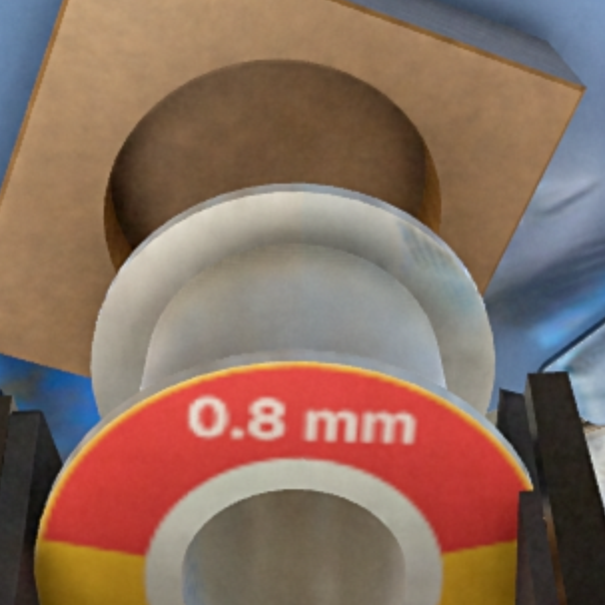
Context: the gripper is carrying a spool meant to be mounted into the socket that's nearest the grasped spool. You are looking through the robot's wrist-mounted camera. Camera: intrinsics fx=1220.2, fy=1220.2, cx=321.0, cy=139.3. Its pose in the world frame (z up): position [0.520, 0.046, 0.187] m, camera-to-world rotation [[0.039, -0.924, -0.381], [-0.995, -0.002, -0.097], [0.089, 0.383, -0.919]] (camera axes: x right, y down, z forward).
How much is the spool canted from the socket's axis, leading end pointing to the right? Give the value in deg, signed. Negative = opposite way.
4
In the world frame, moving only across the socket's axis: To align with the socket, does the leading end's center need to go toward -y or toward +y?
+y
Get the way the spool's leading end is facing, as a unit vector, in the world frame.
[0.00, -0.07, -1.00]
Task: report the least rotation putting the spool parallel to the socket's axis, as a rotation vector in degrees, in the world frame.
[4, 0, 0]
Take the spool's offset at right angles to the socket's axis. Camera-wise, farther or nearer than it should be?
Farther
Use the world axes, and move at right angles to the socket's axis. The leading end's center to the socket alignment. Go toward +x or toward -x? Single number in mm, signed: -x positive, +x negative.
-3
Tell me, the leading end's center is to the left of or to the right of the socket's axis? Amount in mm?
0 mm
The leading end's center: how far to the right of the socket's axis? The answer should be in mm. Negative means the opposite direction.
0
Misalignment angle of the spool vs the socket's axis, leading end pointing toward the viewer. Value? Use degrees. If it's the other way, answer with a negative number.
0
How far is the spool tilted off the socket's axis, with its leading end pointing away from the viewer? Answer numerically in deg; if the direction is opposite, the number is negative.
0
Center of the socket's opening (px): (274, 219)
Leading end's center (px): (293, 363)
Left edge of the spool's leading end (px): (96, 382)
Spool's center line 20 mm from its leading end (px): (293, 464)
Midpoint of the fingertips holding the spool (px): (274, 430)
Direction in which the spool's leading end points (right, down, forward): [-0.02, -0.38, 0.92]
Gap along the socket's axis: 34 mm
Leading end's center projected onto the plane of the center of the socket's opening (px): (278, 239)
